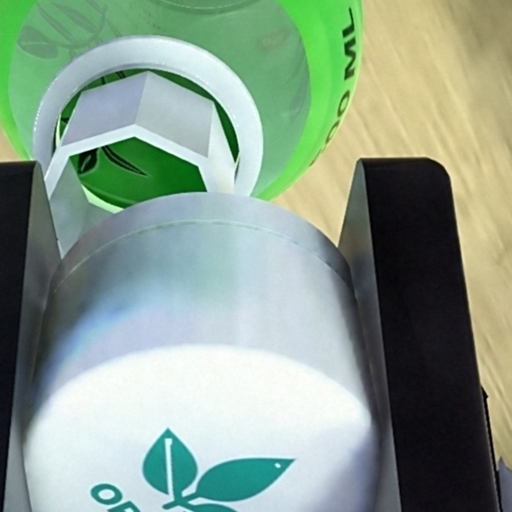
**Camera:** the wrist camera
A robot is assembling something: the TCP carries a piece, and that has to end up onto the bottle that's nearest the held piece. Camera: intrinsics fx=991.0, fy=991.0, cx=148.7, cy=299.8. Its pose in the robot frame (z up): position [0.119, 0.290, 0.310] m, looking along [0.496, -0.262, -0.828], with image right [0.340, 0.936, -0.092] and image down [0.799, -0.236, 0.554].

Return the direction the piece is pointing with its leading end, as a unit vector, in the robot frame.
[-0.09, -0.03, -1.00]

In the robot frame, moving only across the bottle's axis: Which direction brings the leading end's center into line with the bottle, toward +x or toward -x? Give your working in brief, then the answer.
Move to the right ≈ -9.1 mm, along [0.46, 0.89, 0.00]
Move further from the camera ≈ 6.5 mm, along [0.89, -0.46, 0.00]
x: -9.1 × 0.46 + 6.5 × 0.89 = 1.6 mm
=> +x

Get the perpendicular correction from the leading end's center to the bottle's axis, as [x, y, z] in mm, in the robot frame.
[1.6, -11.1, 0.0]

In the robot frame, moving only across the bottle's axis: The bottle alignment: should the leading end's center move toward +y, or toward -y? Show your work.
Move to the right ≈ -9.1 mm, along [0.46, 0.89, 0.00]
Move further from the camera ≈ 6.5 mm, along [0.89, -0.46, 0.00]
y: -9.1 × 0.89 + 6.5 × -0.46 = -11.1 mm
=> -y

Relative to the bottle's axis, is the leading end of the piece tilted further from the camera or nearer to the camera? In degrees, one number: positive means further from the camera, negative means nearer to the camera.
-4

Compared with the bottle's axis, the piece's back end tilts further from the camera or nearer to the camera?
further

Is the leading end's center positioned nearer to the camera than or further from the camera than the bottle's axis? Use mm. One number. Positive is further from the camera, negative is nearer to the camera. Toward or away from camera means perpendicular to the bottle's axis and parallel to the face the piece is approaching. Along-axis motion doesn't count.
-6.5

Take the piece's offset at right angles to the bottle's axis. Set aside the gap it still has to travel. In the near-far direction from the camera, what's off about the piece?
It's too near the camera.

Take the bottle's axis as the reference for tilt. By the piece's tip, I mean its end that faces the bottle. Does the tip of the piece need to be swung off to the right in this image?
Yes.

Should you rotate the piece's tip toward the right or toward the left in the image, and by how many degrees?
Toward the right, 4°
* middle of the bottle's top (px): [131, 217]
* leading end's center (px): [201, 324]
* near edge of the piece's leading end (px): [228, 190]
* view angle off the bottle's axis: 30 degrees

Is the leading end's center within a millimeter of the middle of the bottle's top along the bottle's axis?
no
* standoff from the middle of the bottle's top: 29.5 mm
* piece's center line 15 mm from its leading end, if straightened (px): [192, 429]
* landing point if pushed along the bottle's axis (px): [213, 181]
